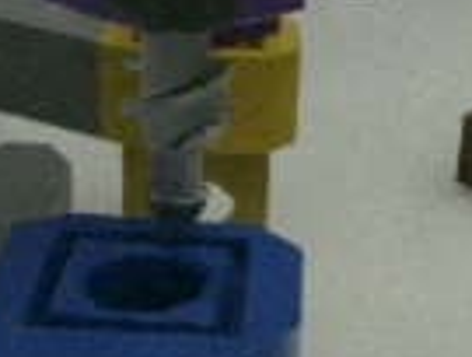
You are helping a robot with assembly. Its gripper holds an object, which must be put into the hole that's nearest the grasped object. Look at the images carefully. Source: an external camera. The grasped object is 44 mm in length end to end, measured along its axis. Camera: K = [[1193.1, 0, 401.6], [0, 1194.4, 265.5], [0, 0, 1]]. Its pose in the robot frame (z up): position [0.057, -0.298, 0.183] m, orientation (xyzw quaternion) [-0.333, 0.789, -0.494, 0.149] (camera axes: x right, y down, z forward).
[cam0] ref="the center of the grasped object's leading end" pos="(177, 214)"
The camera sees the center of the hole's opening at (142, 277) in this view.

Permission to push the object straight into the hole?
No. Tilt the object's top 2 degrees nearer to the camera, pivoting on its bottom. Shift the object 3.5 mm to the left and 10.8 mm nearer to the camera. Then slide it straight in.
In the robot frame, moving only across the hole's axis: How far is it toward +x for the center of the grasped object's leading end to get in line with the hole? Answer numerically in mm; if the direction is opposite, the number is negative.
-6.4
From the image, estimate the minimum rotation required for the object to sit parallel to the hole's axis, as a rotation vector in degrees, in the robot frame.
[-1, -2, 0]
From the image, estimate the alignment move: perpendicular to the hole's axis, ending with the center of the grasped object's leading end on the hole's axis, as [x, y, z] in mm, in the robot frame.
[-6.4, 9.4, 0.0]
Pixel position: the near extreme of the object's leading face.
(177, 226)
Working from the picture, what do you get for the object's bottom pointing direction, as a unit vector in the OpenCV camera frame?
[-0.07, 0.90, 0.43]
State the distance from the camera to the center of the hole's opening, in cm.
12.2 cm
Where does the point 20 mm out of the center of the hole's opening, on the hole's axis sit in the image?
(141, 87)
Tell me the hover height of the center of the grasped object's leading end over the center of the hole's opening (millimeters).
1.7 mm
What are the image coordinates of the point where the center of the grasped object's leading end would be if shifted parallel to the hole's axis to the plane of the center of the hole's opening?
(177, 229)
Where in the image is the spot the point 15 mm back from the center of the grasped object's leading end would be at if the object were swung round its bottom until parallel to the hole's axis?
(178, 82)
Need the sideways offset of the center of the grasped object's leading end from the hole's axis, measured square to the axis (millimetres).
11.3 mm
